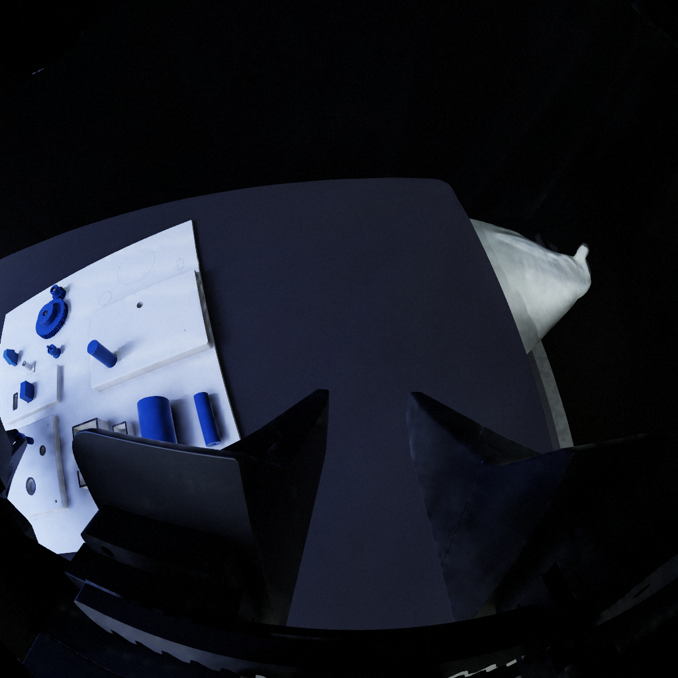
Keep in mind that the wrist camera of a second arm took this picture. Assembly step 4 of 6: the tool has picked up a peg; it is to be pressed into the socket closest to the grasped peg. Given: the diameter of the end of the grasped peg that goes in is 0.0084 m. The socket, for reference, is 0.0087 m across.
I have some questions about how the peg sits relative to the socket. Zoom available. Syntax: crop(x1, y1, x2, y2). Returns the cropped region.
crop(0, 400, 100, 500)
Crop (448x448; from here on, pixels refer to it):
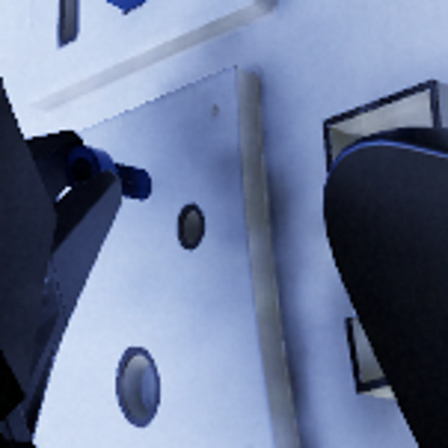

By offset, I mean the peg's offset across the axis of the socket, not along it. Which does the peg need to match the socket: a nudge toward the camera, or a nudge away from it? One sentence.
It needs a nudge toward the camera.

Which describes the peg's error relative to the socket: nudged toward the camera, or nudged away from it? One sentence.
It's nudged away from the camera.

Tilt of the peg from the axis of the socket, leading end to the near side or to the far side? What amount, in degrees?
17° to the far side

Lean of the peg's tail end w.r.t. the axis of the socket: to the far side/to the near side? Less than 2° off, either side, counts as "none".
near side

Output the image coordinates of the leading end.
[141, 184]

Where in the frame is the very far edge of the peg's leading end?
[129, 181]

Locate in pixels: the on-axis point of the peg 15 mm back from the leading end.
[110, 178]

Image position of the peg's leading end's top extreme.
[143, 168]

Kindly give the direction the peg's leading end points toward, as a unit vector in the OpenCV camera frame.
[-0.30, 0.37, 0.88]

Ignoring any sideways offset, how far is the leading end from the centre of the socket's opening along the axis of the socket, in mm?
15.3 mm

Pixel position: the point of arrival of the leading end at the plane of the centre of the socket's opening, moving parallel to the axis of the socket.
[181, 198]

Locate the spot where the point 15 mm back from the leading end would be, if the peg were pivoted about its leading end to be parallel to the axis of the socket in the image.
[100, 170]
